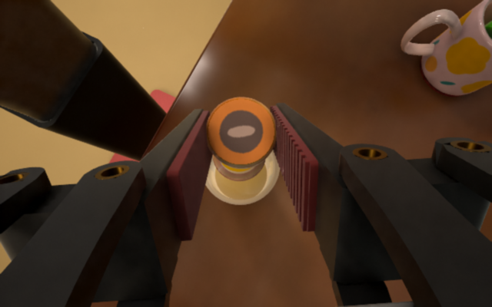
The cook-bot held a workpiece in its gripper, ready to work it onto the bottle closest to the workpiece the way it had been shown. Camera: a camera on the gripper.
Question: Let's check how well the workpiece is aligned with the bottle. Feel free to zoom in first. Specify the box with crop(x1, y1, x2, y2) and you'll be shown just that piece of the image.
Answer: crop(170, 80, 300, 210)
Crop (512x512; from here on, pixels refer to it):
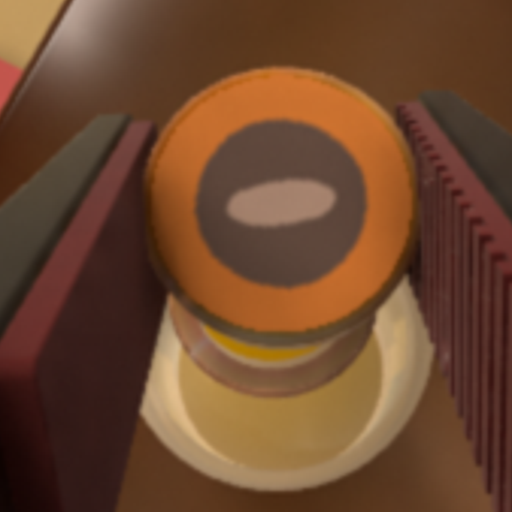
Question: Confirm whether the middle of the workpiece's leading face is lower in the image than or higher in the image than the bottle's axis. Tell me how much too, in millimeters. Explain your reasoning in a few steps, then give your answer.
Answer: Lower end at (283, 222), bottle at (273, 287)
Gap along the axis ≈ 33.9 mm
Pushed straight on, it lands at (284, 273)
Its miss has a component of 13.9 px toward the top of the picture
Scale that way ≈ 6.09 px/mm
Offset = 13.9 / 6.09 = 2.3 mm
Answer: higher, 2.3 mm
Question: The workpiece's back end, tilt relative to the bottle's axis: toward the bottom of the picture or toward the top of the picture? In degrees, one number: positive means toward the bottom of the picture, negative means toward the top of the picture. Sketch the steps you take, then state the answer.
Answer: Lower end at (283, 222)
10 mm back along its center line: (282, 208)
If it were straight, that would be at (283, 200)
The difference has a component of 7.5 px toward the bottom of the picture
At about 8.35 px/mm, that's 7.5 / 8.35 = 0.9 mm
Its back end leans asin(0.9 / 10) = 5° that way, so its lower end points toward the top of the picture
Answer: 5
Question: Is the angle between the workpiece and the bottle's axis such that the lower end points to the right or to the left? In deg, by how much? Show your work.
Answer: Lower end at (283, 222)
10 mm back along its center line: (282, 208)
If it were straight, that would be at (283, 200)
The difference has a component of 1.5 px to the left
At about 8.67 px/mm, that's 1.5 / 8.67 = 0.2 mm
Its back end leans asin(0.2 / 10) = 1° that way, so its lower end points to the right
Answer: right, 1 deg
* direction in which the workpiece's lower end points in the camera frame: [0.00, 0.09, 1.00]
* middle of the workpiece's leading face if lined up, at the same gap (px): (270, 239)
